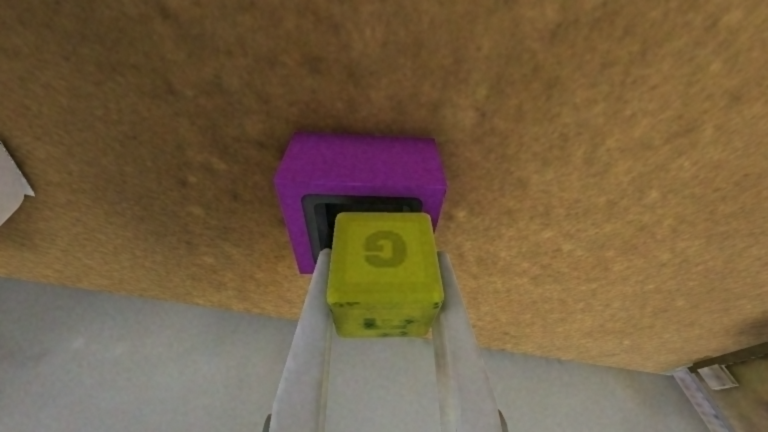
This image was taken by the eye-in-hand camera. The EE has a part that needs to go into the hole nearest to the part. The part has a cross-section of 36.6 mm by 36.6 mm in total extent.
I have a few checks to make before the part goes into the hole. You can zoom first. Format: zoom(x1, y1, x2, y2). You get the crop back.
zoom(240, 90, 520, 370)
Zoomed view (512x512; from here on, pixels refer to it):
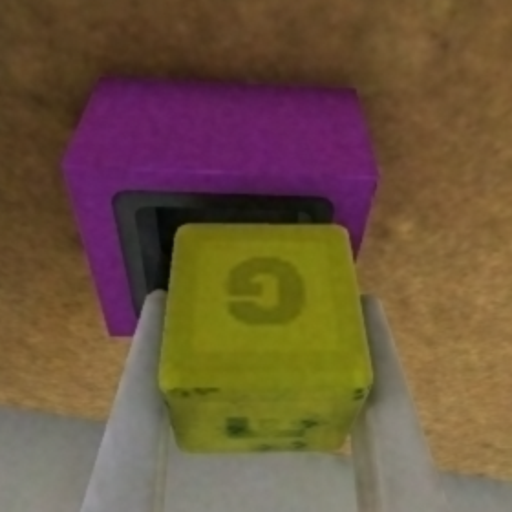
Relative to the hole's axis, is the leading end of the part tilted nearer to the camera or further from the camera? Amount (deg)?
5 degrees nearer
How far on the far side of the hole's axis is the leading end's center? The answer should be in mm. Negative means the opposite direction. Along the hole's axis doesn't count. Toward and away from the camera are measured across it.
-8.5
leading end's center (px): (260, 269)
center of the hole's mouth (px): (223, 268)
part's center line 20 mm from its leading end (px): (261, 346)
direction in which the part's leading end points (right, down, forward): [-0.02, -0.76, 0.65]
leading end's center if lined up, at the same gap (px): (222, 291)
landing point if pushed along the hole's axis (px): (259, 246)
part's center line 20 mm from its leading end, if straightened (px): (260, 342)
